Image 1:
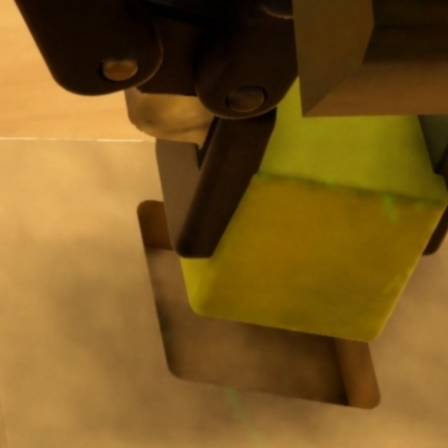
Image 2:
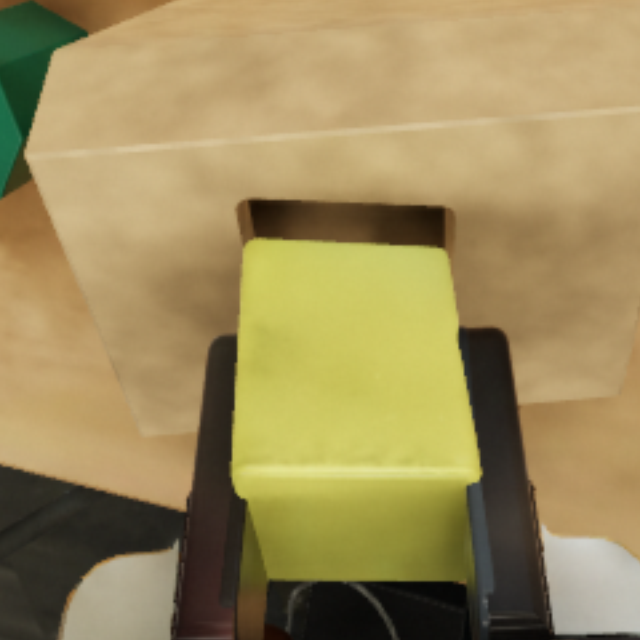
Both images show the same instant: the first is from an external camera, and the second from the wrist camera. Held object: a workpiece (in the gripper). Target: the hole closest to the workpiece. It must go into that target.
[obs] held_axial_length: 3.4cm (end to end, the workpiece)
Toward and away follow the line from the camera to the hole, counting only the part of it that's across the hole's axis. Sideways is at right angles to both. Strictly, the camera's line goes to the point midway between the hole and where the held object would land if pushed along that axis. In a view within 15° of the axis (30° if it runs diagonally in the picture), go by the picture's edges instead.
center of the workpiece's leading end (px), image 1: (267, 251)
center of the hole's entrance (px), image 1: (257, 303)
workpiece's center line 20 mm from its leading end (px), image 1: (304, 168)
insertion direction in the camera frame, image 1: [-0.27, 0.58, 0.77]
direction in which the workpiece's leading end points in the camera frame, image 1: [-0.26, 0.59, 0.77]
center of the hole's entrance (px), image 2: (352, 272)
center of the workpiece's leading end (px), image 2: (352, 304)
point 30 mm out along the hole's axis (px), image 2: (364, 451)
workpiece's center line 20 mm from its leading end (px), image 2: (357, 427)
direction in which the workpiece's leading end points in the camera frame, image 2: [-0.06, -0.67, 0.74]
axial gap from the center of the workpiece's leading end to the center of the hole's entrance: 0.009 m
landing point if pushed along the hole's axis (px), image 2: (349, 258)
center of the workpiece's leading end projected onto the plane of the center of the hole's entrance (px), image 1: (251, 284)
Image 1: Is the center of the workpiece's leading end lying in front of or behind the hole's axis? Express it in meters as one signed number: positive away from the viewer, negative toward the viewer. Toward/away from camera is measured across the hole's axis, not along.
+0.003
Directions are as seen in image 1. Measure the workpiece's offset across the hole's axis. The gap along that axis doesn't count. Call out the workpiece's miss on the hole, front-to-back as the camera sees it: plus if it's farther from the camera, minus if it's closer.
+3 mm
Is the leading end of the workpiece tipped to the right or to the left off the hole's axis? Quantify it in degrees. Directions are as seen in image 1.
1 degree right
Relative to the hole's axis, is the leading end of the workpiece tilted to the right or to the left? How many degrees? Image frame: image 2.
1 degree right
